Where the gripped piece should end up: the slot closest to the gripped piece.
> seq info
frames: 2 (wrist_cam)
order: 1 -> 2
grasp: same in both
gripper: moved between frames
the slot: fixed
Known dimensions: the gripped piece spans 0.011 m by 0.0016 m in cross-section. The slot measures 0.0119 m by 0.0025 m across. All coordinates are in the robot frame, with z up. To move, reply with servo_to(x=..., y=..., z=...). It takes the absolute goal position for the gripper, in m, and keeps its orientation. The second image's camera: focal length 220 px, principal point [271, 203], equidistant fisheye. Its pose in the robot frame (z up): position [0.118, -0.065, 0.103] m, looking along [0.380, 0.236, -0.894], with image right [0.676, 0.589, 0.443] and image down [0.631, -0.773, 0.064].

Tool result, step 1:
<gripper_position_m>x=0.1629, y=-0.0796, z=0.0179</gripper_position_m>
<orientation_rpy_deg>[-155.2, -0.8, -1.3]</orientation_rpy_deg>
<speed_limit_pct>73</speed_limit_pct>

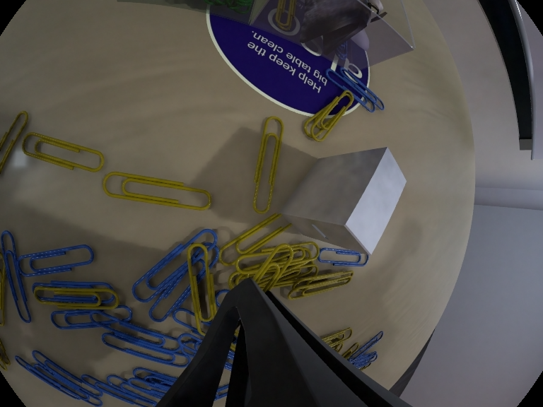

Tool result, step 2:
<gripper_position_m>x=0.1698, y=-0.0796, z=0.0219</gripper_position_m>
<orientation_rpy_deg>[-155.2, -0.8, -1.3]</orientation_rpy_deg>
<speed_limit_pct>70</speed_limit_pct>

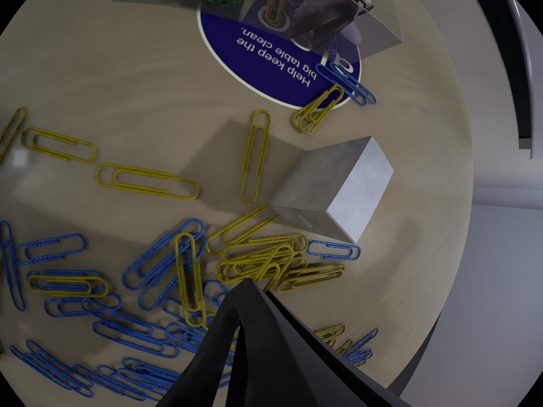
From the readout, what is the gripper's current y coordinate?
-0.0796 m
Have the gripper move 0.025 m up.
servo_to(x=0.1698, y=-0.0796, z=0.0469)
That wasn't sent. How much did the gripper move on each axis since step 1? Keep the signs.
x=0.0069, y=0.0000, z=0.0040
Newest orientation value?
[-155.2, -0.8, -1.3]
